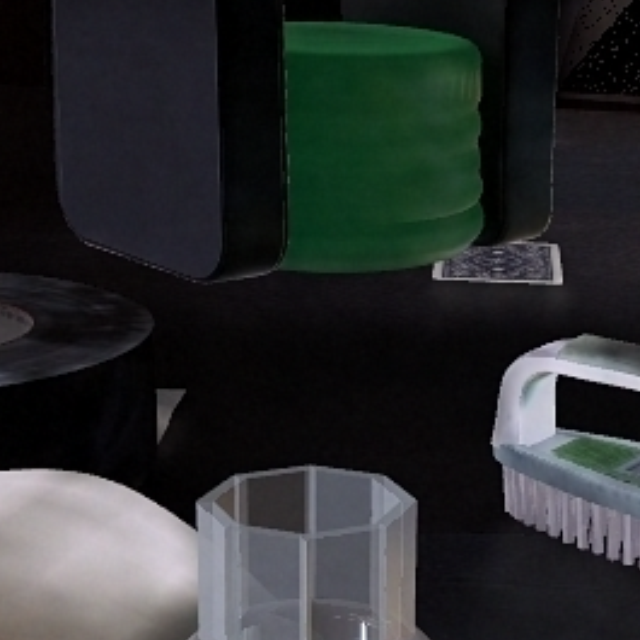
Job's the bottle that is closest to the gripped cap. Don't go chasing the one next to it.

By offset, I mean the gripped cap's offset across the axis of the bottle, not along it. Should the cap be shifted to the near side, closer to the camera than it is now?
No
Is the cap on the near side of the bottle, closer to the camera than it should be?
Yes
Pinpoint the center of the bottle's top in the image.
x=307, y=500
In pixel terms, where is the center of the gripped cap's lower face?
x=335, y=243
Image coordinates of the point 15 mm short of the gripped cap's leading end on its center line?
x=334, y=70
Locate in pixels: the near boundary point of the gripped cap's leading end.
x=336, y=276
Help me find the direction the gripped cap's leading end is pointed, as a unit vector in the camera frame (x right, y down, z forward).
[-0.06, 0.95, 0.30]
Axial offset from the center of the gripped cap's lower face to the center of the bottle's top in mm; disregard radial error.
26.7 mm
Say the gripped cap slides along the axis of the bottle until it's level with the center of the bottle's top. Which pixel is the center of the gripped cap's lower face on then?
x=334, y=527
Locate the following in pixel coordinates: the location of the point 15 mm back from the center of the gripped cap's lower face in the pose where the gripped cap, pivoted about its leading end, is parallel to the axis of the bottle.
x=336, y=71
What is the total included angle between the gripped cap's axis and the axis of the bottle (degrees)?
1°
